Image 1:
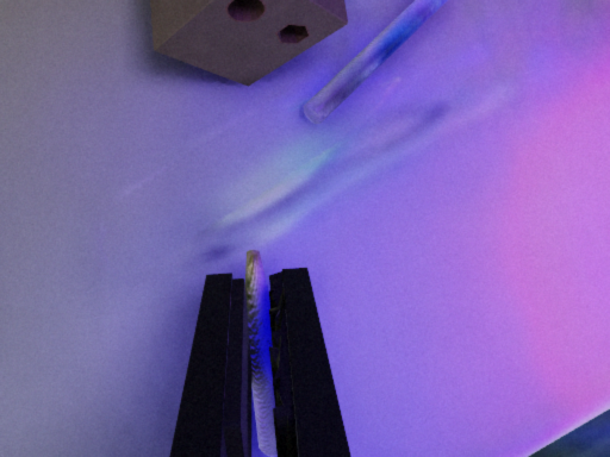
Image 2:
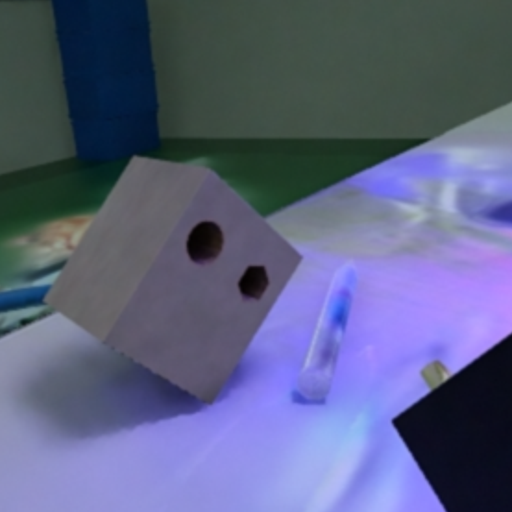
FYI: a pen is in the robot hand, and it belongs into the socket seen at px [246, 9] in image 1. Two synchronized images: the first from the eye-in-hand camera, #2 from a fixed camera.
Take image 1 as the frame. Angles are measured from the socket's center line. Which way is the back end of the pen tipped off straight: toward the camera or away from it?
The back end is tipped away from the camera.
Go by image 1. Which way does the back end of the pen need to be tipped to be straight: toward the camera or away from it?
The back end needs to be tipped toward the camera.
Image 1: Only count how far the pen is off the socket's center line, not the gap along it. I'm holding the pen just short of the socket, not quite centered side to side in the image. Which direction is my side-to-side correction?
Rightward.
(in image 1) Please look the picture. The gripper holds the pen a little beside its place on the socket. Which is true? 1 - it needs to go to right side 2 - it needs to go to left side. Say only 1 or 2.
1
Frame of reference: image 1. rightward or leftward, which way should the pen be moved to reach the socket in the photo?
rightward
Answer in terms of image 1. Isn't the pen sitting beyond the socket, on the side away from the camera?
Yes
